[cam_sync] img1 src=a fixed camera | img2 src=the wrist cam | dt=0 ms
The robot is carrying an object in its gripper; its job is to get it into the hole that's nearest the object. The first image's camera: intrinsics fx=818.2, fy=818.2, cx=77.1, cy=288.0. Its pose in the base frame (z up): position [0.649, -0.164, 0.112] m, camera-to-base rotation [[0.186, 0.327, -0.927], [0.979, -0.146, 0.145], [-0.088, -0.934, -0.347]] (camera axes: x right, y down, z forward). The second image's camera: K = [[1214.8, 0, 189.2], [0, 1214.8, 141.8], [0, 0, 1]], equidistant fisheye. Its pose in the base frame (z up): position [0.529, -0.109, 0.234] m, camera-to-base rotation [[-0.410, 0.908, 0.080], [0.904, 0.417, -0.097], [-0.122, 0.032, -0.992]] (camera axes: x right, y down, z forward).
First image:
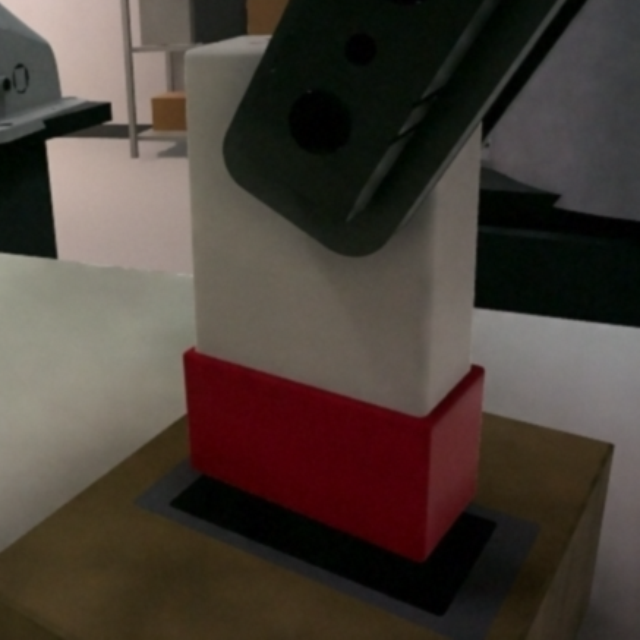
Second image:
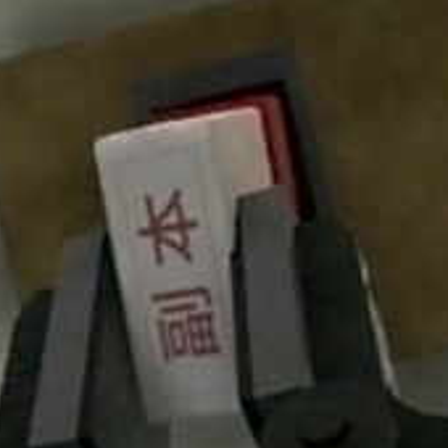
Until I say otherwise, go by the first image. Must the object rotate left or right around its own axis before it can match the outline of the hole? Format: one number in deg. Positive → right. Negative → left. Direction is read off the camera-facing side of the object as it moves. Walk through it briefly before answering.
Across its leading end, its midline runs from (222, 442) to (451, 528)
Matched to the hole, that would run from (218, 445) to (453, 524)
So it's rolled about 3° left
So: 3
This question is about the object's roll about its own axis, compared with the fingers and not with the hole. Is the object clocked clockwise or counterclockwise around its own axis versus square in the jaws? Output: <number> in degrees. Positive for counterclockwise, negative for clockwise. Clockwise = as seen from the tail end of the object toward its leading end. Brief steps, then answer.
Across its leading end, its midline runs from (222, 442) to (451, 528)
Square in the fingers, that would run from (216, 447) to (455, 522)
So it's rolled about 5° clockwise
So: -5
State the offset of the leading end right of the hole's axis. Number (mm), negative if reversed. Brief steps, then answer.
Leading end at (324, 481), hole at (325, 513)
Gap along the axis ≈ 5.5 mm
Pushed straight in, it lands at (324, 512)
Its miss has a component of 1.0 px left
Scale that way ≈ 6.93 px/mm
Offset = 1.0 / 6.93 = 0.1 mm
So: -0.1
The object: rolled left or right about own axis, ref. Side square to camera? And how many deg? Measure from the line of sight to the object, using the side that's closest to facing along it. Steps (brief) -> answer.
Across its leading end, its midline runs from (222, 442) to (451, 528)
Square to the camera, that would run from (201, 473) to (459, 490)
So it's rolled about 29° left
So: Left, 29°
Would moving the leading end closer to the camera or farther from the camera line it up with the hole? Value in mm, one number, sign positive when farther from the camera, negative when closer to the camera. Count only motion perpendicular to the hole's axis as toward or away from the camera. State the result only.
-0.2
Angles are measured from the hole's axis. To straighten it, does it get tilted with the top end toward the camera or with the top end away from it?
Top away
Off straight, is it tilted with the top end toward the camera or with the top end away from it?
Top toward
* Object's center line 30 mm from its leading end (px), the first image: (324, 297)
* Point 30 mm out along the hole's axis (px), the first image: (329, 332)
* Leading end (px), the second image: (243, 217)
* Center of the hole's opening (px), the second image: (245, 216)
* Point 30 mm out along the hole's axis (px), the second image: (229, 235)
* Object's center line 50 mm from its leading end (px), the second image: (195, 259)
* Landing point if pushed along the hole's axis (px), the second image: (246, 214)
